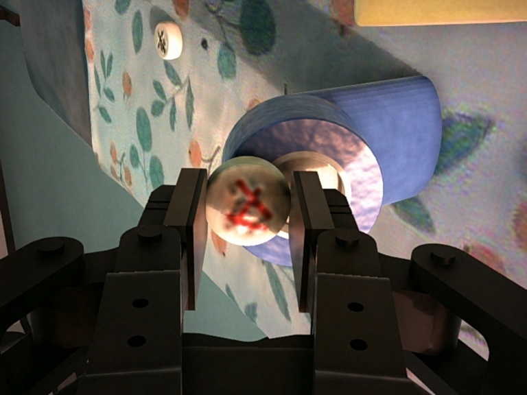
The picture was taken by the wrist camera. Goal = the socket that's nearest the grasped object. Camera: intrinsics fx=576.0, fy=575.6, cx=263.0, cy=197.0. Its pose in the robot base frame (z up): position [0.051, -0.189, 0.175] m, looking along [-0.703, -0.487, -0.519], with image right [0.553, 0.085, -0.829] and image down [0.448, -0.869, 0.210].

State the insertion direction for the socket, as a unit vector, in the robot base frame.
[-0.85, -0.08, -0.52]
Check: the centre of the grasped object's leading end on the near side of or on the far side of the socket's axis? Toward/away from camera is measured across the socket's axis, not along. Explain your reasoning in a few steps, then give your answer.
Leading end at (246, 195), socket at (302, 197)
Gap along the axis ≈ 6.9 mm
Pushed straight in, it lands at (246, 185)
Its miss has a component of 20.0 px to the near side
Scale that way ≈ 3.01 px/mm
Offset = 20.0 / 3.01 = 6.6 mm
=> near side
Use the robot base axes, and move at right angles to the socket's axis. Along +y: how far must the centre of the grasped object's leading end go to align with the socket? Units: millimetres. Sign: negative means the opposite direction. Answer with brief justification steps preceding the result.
Move right ≈ 16.2 mm, along [0.49, 0.23, -0.84]
Move to the far side ≈ 6.6 mm, along [0.19, -0.97, -0.15]
y: 16.2 × 0.23 + 6.6 × -0.97 = -2.7 mm
=> -2.7
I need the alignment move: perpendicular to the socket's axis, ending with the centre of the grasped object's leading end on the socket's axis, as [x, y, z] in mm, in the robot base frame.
[9.2, -2.8, -14.6]
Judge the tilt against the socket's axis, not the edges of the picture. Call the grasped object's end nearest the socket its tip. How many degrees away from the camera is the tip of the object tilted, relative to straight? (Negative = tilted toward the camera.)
7°
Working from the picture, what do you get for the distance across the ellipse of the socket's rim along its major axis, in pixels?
86 px
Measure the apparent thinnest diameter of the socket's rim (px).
77 px
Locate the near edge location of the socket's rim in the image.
(297, 157)
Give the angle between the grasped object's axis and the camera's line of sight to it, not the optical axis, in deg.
18 degrees
